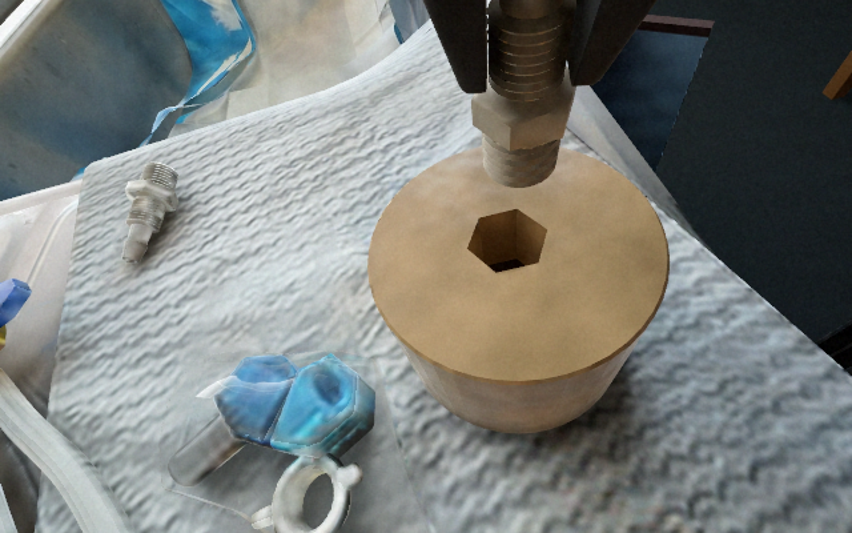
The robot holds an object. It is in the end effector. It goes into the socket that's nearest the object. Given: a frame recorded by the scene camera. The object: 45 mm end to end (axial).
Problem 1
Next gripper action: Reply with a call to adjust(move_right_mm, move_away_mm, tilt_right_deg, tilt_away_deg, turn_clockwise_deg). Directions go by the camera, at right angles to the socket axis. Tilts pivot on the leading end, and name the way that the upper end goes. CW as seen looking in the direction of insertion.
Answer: adjust(-2.4, -5.5, -2, 6, 0)
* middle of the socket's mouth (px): (507, 239)
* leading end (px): (519, 161)
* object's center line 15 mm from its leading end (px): (524, 95)
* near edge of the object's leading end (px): (519, 190)
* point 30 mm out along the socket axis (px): (504, 122)
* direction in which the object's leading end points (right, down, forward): [0.15, 0.45, 0.88]
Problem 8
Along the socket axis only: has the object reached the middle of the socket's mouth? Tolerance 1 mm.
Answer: no
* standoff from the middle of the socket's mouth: 16.9 mm
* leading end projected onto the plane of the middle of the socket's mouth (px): (518, 219)
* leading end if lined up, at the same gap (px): (505, 183)
